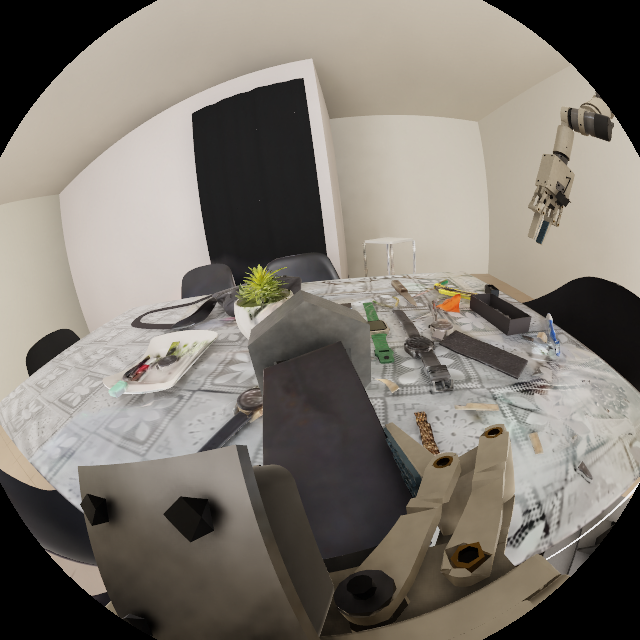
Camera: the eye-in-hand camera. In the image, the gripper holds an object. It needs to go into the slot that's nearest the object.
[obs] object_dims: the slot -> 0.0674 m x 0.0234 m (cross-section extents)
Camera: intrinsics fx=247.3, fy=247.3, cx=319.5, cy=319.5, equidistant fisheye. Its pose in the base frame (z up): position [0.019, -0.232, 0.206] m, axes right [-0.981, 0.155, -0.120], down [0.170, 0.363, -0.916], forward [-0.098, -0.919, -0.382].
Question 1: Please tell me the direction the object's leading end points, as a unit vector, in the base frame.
[-0.01, -1.00, 0.09]
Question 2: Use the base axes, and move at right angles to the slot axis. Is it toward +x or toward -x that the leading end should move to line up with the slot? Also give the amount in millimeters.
7 mm -x
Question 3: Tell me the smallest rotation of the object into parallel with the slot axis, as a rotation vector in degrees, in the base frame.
[5, 0, 1]
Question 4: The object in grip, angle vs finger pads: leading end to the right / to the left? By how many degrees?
0 deg
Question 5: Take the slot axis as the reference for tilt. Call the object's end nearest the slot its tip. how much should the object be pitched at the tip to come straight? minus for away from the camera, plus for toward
-5°
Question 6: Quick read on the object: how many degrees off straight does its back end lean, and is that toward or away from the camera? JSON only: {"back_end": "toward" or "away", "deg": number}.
{"back_end": "away", "deg": 5}
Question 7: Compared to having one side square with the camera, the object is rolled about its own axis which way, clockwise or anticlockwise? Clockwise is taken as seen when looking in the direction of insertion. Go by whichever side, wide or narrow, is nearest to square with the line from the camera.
Anticlockwise
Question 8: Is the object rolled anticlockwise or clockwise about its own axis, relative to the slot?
Anticlockwise
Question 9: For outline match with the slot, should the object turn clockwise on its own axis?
Yes
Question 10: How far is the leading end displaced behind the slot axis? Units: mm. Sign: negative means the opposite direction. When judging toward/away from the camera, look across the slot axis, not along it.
-11
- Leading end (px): x=306, y=365
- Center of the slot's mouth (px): x=314, y=366
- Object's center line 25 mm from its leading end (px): x=310, y=385
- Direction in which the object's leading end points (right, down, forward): [-0.16, -0.45, 0.88]
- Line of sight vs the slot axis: 33 deg
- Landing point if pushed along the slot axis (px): x=304, y=357
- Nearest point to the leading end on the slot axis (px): x=316, y=374
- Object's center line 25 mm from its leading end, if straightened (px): x=309, y=383
